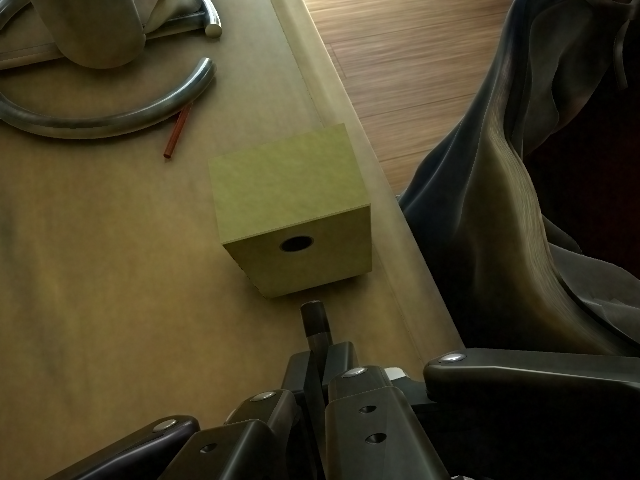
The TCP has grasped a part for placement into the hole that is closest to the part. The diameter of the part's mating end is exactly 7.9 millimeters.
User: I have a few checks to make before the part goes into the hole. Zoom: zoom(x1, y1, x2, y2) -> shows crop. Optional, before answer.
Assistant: zoom(210, 210, 410, 410)
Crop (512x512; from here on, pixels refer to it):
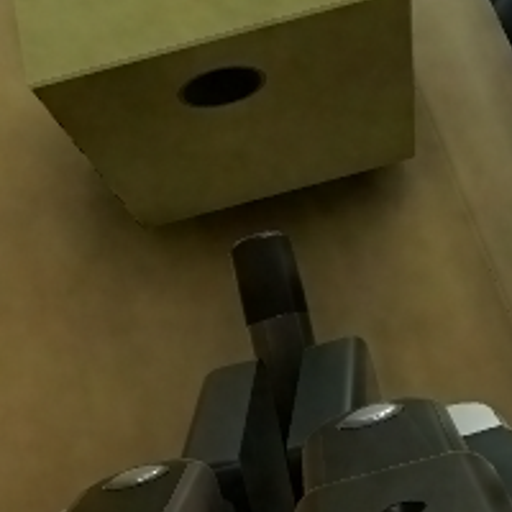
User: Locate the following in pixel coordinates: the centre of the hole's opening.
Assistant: (222, 87)
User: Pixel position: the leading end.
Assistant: (258, 238)
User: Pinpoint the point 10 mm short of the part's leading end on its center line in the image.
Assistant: (277, 317)
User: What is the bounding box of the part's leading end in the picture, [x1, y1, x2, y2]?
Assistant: [227, 228, 289, 248]
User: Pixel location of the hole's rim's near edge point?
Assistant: (218, 70)
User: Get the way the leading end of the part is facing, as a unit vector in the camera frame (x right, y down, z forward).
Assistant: [-0.24, -0.92, 0.32]
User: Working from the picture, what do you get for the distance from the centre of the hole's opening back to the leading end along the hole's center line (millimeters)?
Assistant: 21
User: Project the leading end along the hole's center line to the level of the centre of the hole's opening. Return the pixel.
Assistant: (223, 88)
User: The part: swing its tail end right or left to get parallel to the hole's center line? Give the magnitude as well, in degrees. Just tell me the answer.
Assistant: 0 degrees
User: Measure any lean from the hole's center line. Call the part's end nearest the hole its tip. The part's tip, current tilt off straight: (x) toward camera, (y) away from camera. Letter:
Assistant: x
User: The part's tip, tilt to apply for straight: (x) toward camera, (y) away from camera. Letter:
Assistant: y
